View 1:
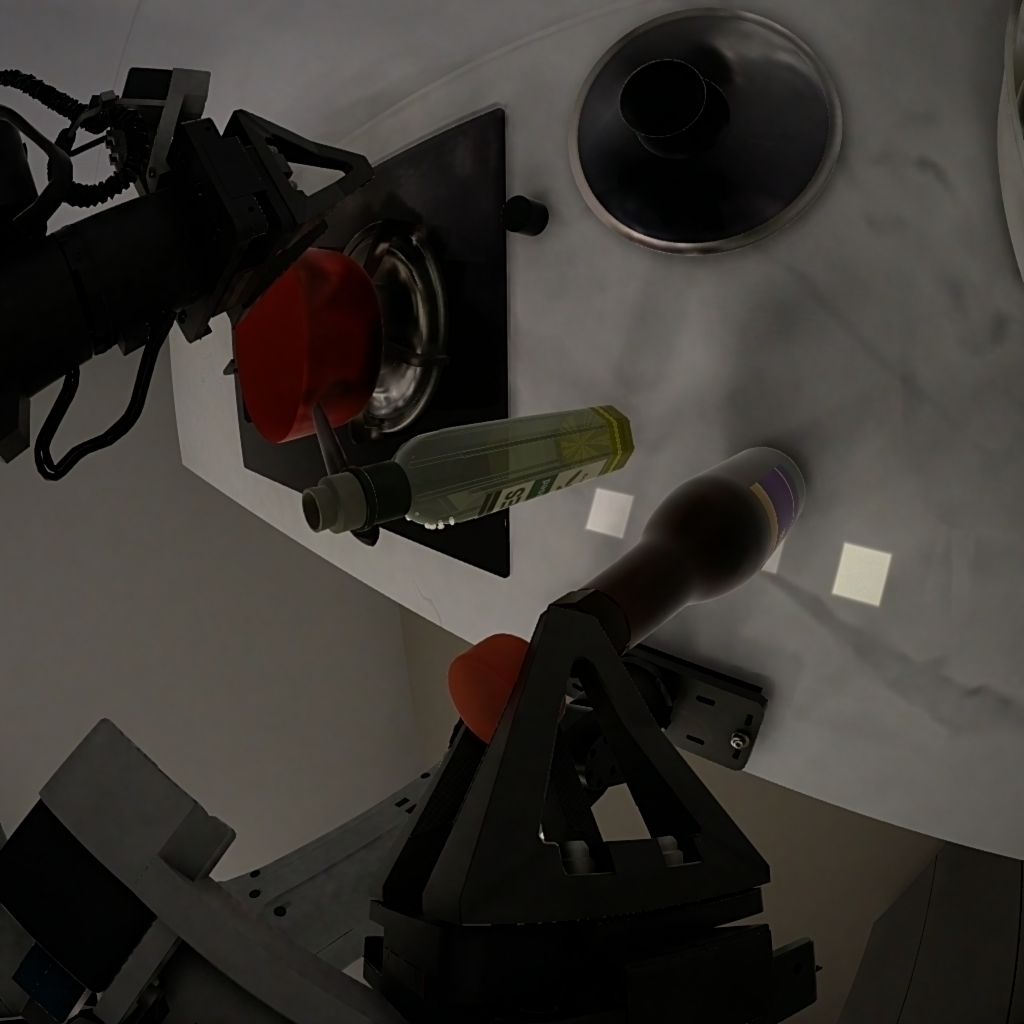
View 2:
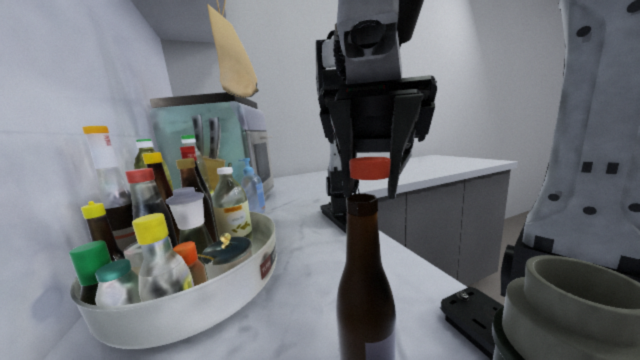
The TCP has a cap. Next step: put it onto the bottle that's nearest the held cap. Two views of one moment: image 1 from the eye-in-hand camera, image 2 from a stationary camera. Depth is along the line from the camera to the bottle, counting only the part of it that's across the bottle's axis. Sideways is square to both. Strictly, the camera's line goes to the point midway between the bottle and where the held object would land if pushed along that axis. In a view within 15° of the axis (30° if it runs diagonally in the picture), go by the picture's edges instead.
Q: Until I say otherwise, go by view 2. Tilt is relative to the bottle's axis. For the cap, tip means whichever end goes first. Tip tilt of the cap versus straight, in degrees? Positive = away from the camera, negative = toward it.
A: -2°
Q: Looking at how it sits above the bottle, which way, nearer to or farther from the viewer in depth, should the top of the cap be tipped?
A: Toward the viewer
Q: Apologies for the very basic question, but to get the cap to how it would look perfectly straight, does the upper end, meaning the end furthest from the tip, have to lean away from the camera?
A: No
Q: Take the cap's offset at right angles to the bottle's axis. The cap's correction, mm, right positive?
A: -7 mm
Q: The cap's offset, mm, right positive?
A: 7 mm
